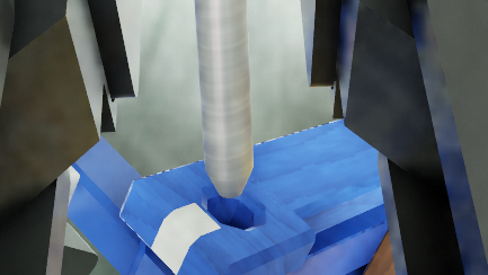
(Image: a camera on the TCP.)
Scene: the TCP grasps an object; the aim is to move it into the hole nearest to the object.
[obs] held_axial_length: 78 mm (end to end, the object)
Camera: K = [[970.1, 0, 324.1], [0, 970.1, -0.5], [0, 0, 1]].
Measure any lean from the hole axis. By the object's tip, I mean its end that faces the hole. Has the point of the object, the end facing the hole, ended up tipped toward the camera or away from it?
Away from it
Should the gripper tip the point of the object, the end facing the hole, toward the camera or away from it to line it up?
Toward the camera
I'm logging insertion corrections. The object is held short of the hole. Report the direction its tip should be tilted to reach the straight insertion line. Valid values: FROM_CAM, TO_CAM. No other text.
TO_CAM
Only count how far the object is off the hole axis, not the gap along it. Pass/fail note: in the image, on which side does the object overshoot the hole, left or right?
Left
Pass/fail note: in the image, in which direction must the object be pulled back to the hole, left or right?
Right
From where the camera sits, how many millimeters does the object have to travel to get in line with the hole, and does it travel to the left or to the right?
1 mm, to the right
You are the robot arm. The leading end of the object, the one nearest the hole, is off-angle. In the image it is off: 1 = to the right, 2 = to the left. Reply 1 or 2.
1
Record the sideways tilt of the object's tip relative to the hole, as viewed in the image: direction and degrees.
Right, 23°
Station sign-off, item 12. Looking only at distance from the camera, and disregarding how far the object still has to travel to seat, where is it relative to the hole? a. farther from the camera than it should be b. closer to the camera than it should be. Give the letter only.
b
